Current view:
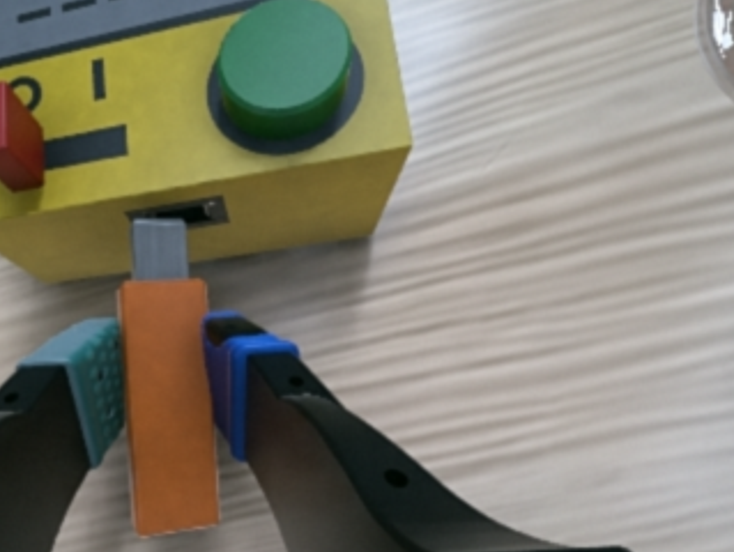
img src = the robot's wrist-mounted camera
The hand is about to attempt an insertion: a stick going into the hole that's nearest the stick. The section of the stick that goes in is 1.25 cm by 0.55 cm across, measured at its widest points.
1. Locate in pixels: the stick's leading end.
(156, 221)

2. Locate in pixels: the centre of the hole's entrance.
(178, 217)

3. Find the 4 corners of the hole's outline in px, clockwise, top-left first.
(146, 215), (205, 205), (210, 219), (154, 228)

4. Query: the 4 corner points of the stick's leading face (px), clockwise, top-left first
(131, 218), (185, 218), (180, 223), (128, 223)

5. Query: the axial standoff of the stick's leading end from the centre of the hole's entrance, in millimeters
4.6

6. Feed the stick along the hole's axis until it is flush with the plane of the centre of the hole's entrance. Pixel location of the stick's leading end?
(155, 202)

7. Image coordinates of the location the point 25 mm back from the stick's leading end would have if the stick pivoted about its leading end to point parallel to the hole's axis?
(165, 326)

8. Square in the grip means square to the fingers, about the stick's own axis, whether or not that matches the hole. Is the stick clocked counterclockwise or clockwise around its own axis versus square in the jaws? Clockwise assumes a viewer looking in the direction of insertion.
Clockwise

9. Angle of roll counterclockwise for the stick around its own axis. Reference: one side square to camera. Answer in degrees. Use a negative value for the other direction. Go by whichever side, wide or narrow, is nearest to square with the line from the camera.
-10

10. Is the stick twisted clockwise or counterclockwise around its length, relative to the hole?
Clockwise

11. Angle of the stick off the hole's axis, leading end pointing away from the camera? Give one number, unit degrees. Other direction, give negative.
-13

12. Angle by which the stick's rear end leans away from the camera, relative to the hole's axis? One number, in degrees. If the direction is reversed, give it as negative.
+13

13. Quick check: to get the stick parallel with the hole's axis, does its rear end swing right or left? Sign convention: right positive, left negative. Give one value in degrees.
+1

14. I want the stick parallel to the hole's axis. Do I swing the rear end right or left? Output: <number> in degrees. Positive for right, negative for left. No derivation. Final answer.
+1

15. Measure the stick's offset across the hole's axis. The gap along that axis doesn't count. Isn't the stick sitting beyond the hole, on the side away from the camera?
No
